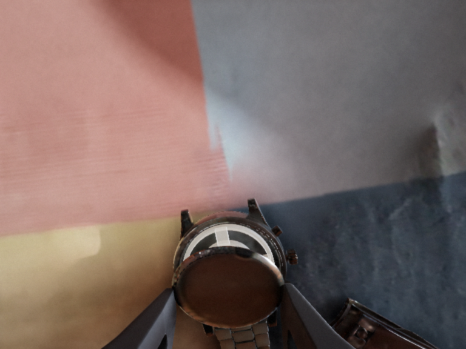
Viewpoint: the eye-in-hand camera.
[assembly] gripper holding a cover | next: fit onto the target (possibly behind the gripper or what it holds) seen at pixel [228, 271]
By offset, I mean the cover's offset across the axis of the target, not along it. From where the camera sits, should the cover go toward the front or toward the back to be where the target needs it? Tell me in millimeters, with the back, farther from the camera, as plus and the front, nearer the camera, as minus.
-1.0 mm
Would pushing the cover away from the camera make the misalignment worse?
Yes
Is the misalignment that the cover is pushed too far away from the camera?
Yes
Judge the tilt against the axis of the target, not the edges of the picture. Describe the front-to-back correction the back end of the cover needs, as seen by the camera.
Leaning toward the camera
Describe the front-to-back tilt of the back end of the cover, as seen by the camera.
Leaning away from the camera
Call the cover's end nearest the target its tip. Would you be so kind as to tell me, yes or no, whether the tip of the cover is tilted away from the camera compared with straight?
No
